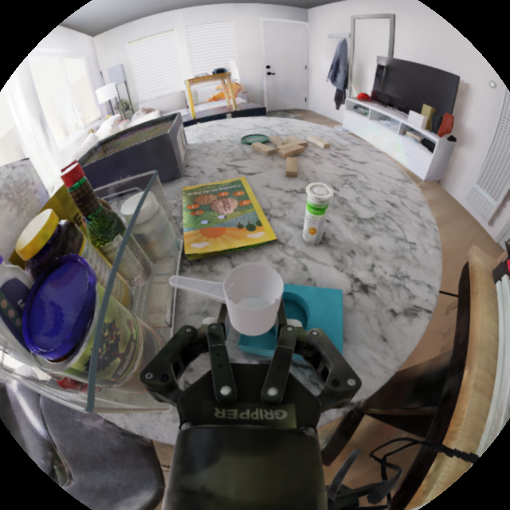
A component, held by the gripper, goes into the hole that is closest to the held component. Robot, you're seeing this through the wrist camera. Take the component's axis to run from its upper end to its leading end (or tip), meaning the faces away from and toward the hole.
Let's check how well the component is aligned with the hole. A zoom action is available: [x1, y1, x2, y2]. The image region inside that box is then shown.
[140, 220, 340, 420]
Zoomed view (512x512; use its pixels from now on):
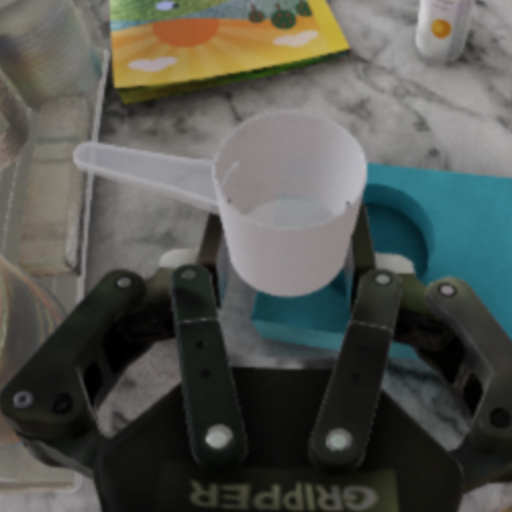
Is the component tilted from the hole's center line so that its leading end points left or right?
left
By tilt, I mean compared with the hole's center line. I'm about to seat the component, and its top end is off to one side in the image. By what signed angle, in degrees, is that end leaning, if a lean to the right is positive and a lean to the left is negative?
5°
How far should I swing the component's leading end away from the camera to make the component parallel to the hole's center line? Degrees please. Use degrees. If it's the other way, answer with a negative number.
8
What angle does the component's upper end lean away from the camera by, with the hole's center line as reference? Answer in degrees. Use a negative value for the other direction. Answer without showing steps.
8
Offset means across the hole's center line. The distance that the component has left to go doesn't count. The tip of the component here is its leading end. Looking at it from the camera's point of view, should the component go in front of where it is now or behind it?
behind
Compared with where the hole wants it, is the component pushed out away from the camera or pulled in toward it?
Pulled in
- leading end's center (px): (288, 244)
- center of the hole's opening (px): (371, 239)
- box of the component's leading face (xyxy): [228, 196, 347, 298]
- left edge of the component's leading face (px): (228, 241)
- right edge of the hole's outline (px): (435, 237)
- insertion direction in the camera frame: [0.06, 0.63, 0.78]
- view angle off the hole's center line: 23°
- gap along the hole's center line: 6.5 mm
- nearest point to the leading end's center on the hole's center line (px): (372, 232)
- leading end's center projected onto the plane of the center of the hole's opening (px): (289, 250)
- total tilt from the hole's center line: 9°
